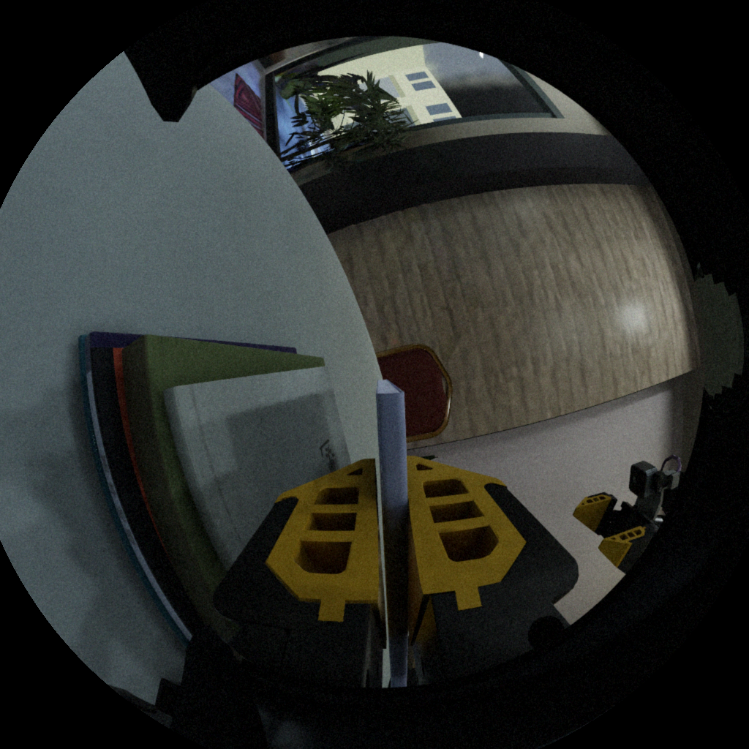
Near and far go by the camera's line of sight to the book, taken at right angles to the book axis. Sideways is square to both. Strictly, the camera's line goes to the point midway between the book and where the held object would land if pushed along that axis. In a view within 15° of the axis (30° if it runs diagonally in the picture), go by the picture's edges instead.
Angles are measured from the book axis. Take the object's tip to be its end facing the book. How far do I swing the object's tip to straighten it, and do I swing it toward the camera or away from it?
16°, away from the camera
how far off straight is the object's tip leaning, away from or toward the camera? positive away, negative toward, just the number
-16°
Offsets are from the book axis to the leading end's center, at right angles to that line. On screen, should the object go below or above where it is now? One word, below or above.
above
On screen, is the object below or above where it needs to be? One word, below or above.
below
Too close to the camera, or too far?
Too close.
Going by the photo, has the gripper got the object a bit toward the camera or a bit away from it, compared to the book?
A bit toward the camera, 2.3 mm.
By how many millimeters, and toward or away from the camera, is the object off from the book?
2.3 mm toward the camera.
